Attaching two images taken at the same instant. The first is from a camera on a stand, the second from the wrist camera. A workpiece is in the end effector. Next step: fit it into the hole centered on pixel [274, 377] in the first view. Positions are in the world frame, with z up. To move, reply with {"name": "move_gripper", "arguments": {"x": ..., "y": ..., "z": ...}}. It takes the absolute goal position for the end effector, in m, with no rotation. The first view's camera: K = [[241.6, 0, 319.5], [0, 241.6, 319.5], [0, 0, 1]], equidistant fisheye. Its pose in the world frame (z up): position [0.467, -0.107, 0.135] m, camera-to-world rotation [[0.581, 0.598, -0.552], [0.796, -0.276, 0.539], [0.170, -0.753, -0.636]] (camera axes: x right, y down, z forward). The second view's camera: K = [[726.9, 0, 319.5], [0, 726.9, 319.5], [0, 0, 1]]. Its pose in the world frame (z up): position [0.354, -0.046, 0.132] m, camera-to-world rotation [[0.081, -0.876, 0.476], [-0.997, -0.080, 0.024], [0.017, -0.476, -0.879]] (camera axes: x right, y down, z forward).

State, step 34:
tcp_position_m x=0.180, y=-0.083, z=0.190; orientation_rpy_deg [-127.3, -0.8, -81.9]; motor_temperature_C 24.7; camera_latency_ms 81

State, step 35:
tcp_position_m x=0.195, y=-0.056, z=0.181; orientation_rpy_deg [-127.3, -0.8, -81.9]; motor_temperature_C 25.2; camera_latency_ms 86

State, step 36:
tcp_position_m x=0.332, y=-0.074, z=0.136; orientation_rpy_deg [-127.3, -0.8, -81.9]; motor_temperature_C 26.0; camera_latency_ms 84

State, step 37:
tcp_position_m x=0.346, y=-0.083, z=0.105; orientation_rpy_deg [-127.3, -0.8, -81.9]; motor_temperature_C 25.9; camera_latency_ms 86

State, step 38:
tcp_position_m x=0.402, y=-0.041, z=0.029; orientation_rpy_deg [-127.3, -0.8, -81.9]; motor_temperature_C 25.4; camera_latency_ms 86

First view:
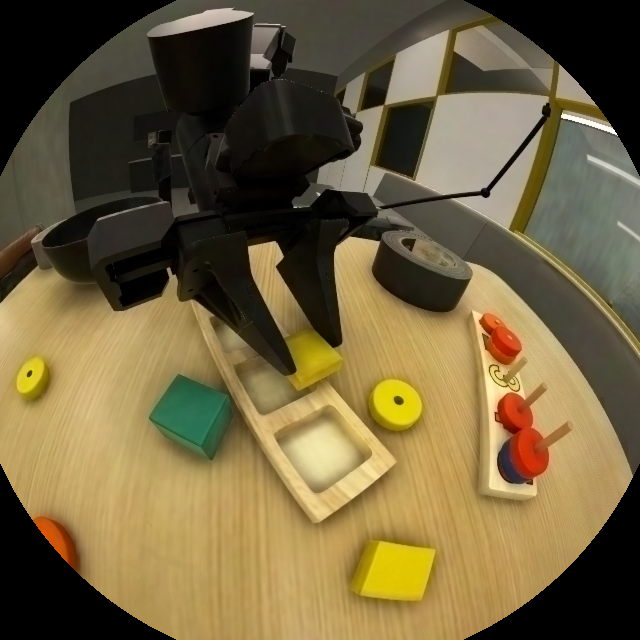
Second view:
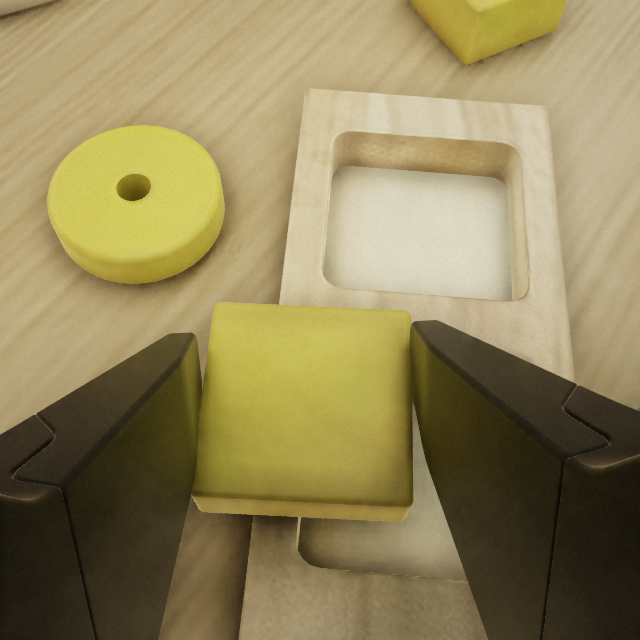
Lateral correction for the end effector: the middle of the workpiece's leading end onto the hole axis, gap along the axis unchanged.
{"name": "move_gripper", "arguments": {"x": 0.400, "y": -0.061, "z": 0.029}}
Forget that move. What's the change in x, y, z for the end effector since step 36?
x=0.070, y=0.033, z=-0.107
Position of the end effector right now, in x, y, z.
x=0.402, y=-0.041, z=0.029
